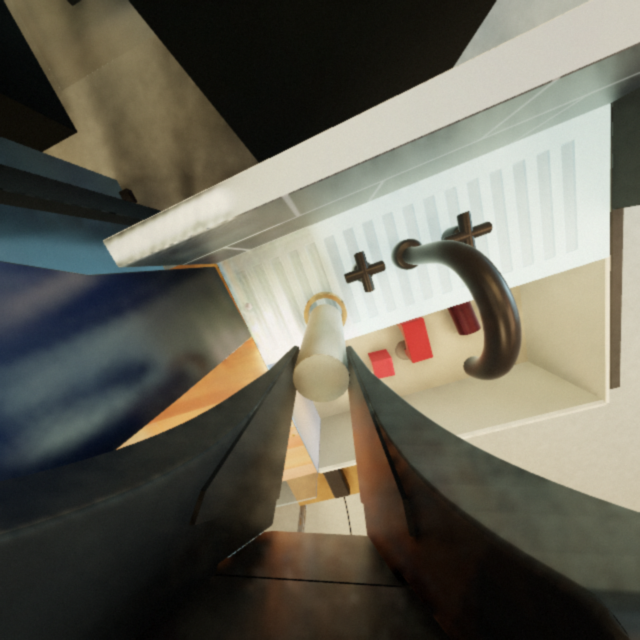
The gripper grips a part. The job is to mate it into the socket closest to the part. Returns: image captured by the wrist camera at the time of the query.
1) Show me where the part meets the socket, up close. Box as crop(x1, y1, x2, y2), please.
crop(260, 280, 370, 390)
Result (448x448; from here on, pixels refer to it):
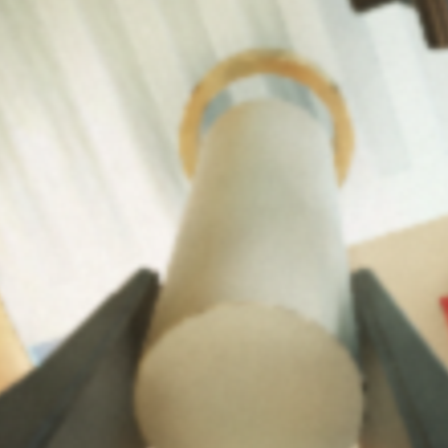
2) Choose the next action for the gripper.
Tilt the part's rear end 4.2 degrees closer to the camera, pivoting on its leading end. Move the part 2 mm closer to the camera. Then guide it straight in.
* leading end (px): x=266, y=160
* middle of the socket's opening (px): x=266, y=144
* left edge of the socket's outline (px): x=195, y=141
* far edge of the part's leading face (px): x=263, y=221
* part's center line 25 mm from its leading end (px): x=263, y=205
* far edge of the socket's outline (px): x=263, y=211
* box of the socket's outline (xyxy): [196, 74, 336, 210]
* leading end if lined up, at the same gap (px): x=265, y=153
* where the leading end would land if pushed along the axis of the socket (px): x=266, y=152
